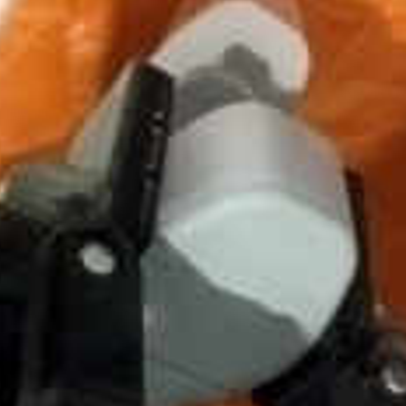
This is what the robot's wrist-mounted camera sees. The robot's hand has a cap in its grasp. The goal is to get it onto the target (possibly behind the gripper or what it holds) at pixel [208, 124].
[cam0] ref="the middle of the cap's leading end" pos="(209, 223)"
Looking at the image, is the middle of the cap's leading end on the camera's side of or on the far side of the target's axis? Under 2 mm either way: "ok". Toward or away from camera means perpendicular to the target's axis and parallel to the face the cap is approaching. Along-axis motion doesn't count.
far side
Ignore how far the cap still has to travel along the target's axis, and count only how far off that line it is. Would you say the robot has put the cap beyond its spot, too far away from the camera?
Yes
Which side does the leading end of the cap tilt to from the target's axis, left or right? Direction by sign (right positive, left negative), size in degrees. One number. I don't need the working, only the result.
-5
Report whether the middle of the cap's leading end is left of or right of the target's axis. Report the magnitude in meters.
right, 0.0028 m
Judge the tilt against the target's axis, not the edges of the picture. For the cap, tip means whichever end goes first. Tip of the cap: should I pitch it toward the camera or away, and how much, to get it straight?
Away, 18°
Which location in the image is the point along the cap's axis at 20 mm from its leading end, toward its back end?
(208, 317)
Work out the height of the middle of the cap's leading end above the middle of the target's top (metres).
0.0368 m
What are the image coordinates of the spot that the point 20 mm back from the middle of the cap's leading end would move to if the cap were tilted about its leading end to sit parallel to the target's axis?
(202, 279)
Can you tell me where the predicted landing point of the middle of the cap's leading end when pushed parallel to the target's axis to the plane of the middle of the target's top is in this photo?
(219, 151)
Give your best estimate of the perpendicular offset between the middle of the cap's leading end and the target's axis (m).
0.0058 m
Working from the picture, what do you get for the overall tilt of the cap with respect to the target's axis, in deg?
18°
